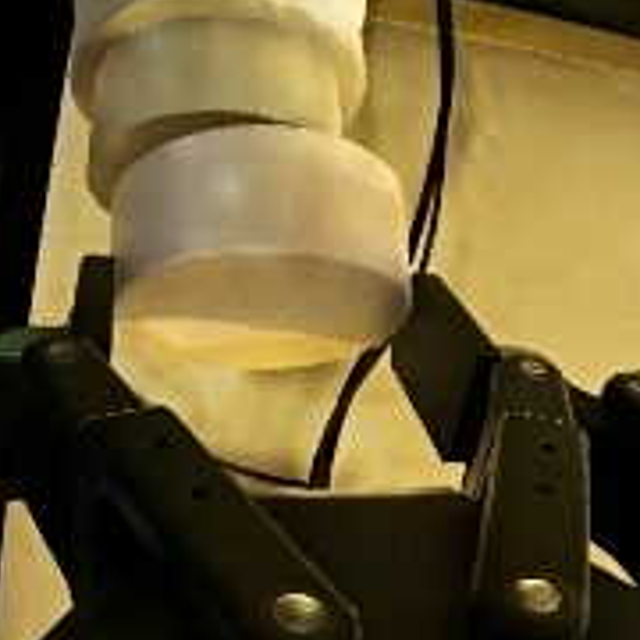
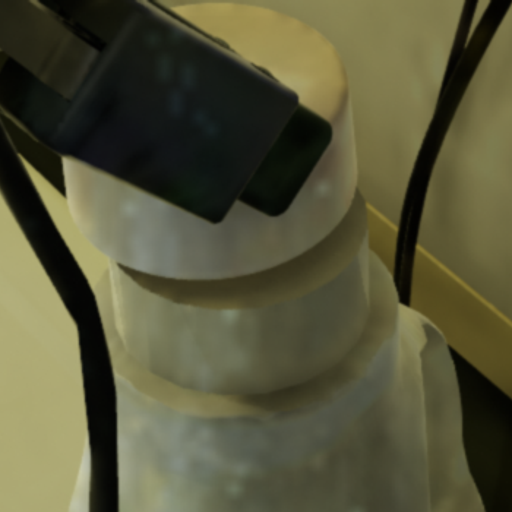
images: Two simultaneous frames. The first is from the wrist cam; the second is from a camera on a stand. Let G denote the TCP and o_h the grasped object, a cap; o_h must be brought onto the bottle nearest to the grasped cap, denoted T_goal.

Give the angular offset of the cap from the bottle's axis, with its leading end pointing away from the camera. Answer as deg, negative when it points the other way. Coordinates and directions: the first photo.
1
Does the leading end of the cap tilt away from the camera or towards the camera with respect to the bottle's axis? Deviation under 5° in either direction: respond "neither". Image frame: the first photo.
neither
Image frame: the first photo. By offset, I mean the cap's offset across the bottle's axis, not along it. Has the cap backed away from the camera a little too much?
Yes
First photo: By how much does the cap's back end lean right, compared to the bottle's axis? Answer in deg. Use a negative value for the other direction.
1
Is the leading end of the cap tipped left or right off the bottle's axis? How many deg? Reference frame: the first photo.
left, 1°
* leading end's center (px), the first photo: [257, 205]
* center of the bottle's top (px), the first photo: [216, 186]
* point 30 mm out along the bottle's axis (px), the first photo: [213, 318]
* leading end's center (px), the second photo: [211, 186]
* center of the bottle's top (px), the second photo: [235, 221]
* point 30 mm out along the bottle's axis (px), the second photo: [228, 108]
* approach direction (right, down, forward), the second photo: [0.08, 0.73, 0.68]
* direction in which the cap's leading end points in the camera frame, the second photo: [0.11, 0.72, 0.68]
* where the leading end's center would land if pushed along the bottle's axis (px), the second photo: [212, 198]
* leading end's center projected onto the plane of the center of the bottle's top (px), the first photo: [257, 192]
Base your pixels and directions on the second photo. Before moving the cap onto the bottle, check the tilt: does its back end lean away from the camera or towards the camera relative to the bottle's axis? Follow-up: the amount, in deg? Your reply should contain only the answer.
0°
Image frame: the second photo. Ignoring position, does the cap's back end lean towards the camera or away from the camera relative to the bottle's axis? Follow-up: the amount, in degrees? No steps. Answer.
0°
